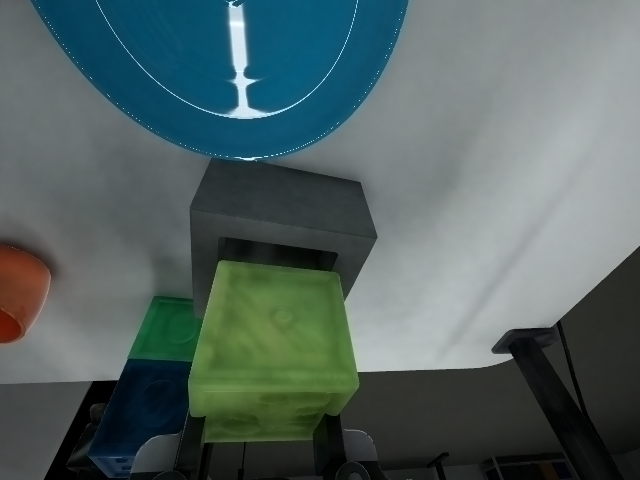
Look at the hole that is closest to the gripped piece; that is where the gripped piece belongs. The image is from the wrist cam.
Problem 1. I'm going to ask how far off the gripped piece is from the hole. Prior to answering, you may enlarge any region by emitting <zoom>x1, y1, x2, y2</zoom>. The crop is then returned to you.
<zoom>110, 190, 390, 470</zoom>
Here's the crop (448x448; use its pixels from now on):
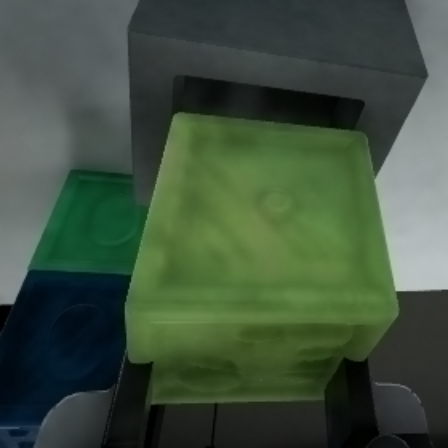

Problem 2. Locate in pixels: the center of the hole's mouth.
[259, 148]

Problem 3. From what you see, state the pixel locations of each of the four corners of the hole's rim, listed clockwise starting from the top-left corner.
[172, 72], [366, 100], [323, 203], [167, 189]

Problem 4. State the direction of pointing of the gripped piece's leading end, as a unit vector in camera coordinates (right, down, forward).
[-0.09, -0.65, 0.76]

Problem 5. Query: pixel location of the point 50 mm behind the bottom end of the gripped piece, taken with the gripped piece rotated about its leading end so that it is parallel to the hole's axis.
[249, 352]

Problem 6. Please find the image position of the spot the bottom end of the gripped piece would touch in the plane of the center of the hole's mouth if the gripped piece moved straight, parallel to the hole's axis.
[262, 154]

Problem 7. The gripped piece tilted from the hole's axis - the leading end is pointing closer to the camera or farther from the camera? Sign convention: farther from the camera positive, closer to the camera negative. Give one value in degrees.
1.9

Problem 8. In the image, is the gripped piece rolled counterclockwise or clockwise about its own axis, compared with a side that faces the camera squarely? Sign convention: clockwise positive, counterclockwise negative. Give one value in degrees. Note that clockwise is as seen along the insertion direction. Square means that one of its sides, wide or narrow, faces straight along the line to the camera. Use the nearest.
6.6

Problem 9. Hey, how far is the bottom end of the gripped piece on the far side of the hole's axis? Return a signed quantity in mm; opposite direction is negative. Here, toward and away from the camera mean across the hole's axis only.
3

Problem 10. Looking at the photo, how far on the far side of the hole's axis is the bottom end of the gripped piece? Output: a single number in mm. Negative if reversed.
3

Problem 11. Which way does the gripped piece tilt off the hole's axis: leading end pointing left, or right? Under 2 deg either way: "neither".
neither

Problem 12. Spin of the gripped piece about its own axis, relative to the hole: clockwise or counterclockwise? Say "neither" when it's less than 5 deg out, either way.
neither
